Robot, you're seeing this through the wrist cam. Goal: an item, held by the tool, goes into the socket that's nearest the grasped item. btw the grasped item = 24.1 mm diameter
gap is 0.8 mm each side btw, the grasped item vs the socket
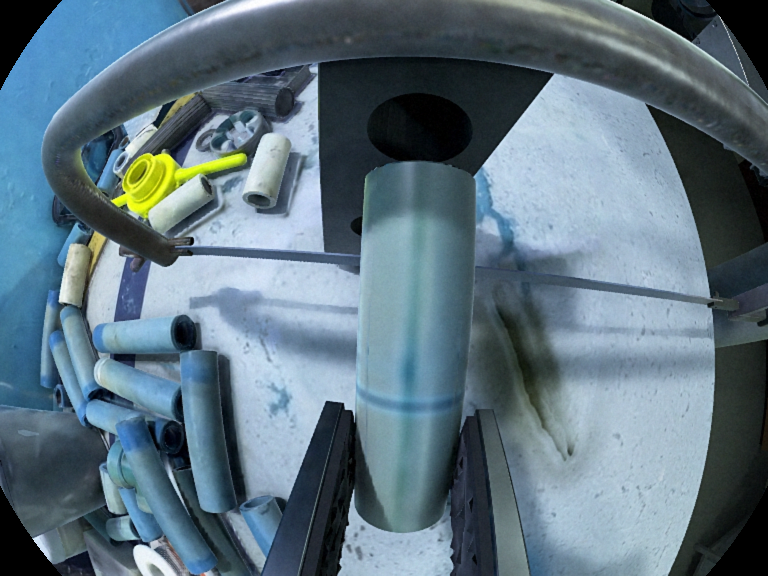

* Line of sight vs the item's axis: 71°
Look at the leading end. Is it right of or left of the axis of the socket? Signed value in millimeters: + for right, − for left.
+0.4
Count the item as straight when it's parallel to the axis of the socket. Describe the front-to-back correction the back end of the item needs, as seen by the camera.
Leaning toward the camera
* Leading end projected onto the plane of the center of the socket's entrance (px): (421, 133)
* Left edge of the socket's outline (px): (367, 132)
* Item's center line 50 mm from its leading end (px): (409, 405)
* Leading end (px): (420, 181)
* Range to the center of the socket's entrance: 7.6 cm
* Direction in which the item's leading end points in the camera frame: [0.05, -1.00, -0.03]
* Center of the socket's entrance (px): (419, 132)
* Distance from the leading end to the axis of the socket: 0.5 mm
